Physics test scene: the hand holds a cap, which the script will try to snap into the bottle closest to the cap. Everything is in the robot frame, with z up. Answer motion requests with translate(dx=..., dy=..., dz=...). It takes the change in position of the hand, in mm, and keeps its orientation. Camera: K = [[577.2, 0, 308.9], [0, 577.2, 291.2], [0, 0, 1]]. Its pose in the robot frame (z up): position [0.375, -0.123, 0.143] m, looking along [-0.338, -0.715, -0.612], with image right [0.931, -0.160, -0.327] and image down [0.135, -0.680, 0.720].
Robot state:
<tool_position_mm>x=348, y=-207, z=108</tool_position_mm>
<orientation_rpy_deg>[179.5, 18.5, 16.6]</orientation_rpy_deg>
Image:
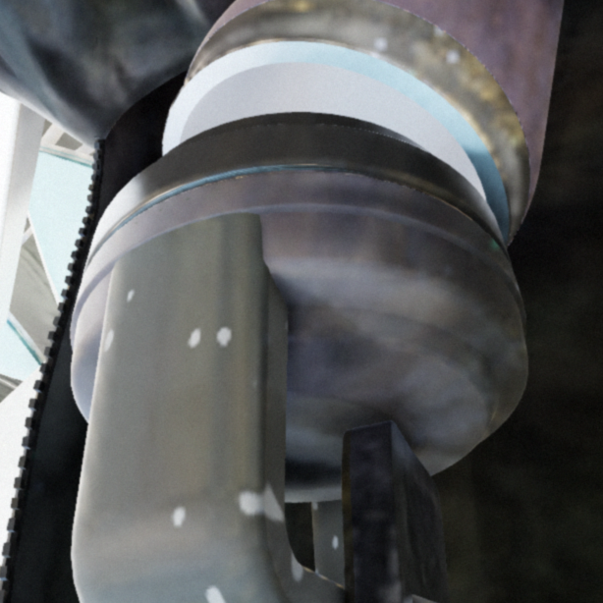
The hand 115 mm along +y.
translate(dx=0, dy=115, dz=0)

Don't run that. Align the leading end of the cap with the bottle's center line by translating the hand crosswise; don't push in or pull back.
translate(dx=0, dy=-1, dz=0)
